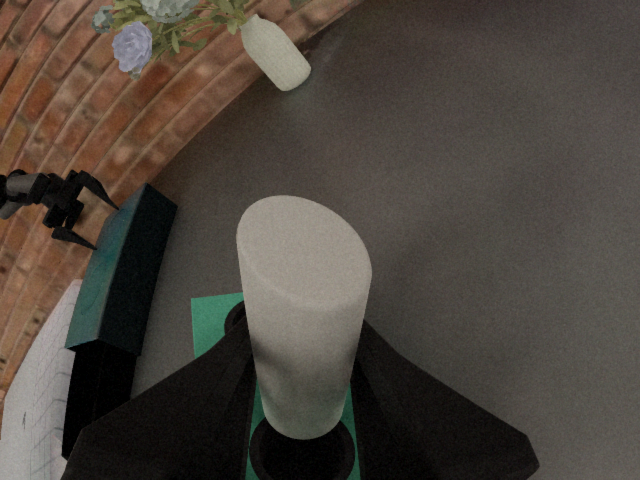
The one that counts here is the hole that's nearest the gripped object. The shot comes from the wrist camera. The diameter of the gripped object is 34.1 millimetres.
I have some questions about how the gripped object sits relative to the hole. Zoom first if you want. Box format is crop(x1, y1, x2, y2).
crop(260, 120, 610, 470)
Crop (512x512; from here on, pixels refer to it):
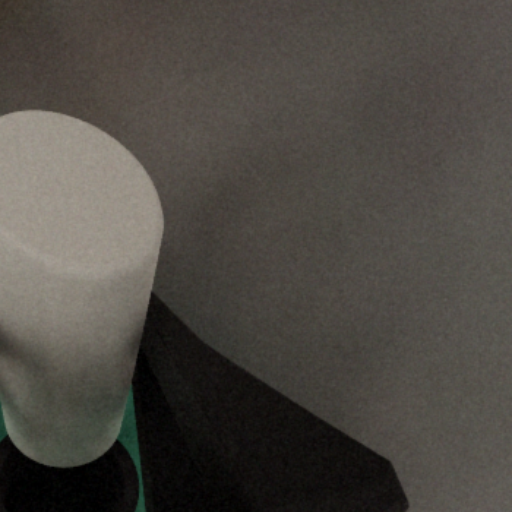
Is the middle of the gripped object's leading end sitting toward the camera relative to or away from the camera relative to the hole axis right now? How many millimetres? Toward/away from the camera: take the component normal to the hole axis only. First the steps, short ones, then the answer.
Leading end at x=63, y=416, hole at x=62, y=483
Gap along the axis ≈ 3.3 mm
Pushed straight in, it lands at x=62, y=421
Its miss has a component of 61.1 px away from the camera
Scale that way ≈ 3.09 px/mm
Offset = 61.1 / 3.09 = 19.8 mm
=> away, 19.8 mm
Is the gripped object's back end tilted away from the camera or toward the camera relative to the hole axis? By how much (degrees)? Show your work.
If it were straight, the gripped object would be seen about 25° from end-on
It's seen about 27° from end-on
Its back end leans 27 - 25 = 2° away from the camera, so its leading end points toward the camera
=> away, 2 degrees
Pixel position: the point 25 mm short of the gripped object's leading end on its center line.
x=63, y=373
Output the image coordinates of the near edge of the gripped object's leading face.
x=52, y=468
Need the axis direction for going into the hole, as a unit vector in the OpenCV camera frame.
[-0.11, 0.80, 0.59]
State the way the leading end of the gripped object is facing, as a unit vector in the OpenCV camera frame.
[-0.05, 0.83, 0.56]
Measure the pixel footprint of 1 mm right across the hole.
3.6
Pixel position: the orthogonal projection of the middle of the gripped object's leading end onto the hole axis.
x=63, y=480
